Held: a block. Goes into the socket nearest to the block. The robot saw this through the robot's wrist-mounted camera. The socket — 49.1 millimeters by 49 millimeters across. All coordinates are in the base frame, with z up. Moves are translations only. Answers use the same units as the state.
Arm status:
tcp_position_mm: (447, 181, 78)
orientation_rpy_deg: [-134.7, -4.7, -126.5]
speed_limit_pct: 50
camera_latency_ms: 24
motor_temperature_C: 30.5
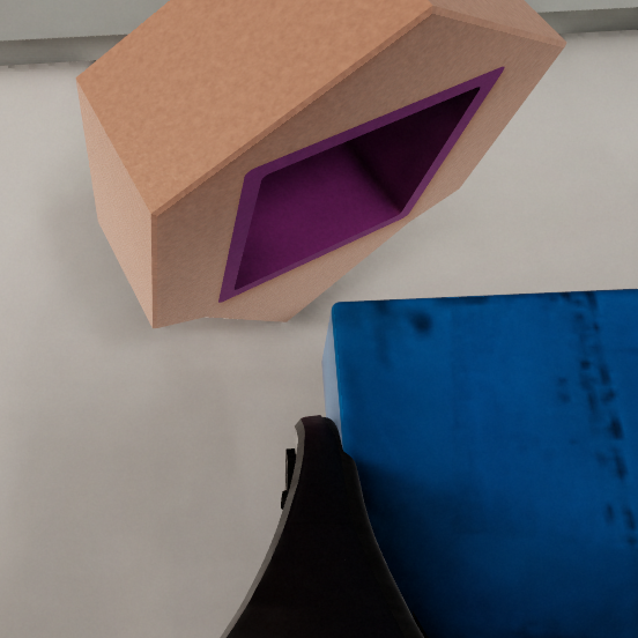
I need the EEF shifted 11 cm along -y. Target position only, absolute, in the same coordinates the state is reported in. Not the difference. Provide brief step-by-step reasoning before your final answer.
Now at (447, 181, 78)
Move by (0, -110, 0)
x: 447 + 0 = 447
y: 181 - 110 = 71
z: 78 + 0 = 78
Answer: (447, 71, 78)
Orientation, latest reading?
[-134.7, -4.7, -126.5]
